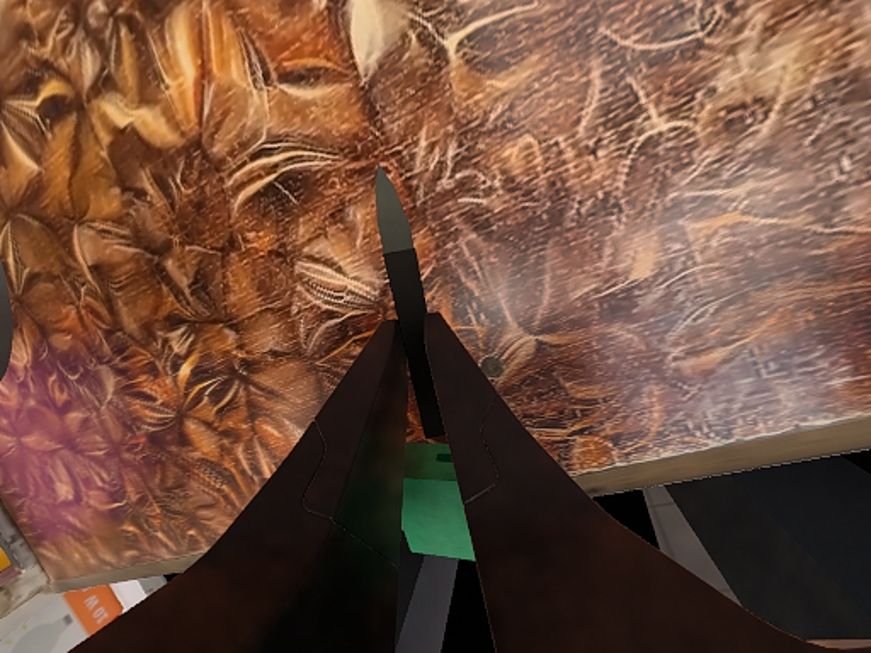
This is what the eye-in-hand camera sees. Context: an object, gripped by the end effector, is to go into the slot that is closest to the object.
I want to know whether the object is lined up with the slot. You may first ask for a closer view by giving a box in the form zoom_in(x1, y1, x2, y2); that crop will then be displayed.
zoom_in(350, 330, 530, 510)
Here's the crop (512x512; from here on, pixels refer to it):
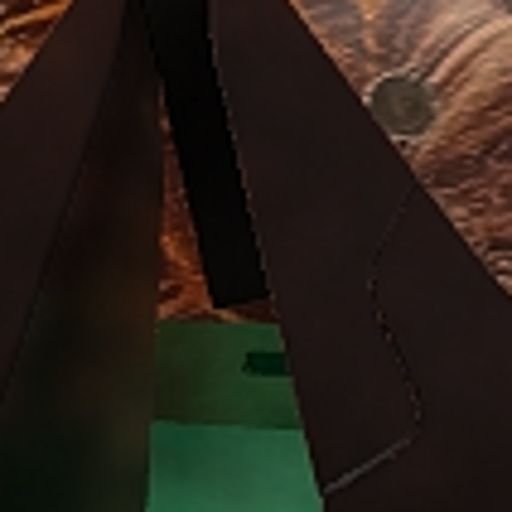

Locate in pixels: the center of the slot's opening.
[285, 363]

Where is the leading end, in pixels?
[247, 300]

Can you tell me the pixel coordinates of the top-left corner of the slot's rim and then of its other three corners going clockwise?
[247, 350], [331, 353], [327, 377], [240, 373]

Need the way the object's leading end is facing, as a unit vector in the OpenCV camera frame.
[0.16, 0.91, 0.38]

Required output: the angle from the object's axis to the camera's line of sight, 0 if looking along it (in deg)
49 degrees

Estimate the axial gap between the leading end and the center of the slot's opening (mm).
10.2 mm

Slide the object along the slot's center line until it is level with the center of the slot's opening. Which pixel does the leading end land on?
[264, 366]

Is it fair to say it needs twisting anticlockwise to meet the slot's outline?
No

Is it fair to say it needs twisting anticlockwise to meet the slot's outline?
No

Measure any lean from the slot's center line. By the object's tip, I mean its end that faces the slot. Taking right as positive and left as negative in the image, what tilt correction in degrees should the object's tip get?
2°

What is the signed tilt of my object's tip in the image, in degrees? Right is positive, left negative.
-2°

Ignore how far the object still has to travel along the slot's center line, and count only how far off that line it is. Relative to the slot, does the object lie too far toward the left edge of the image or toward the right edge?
It lies too far toward the left edge.
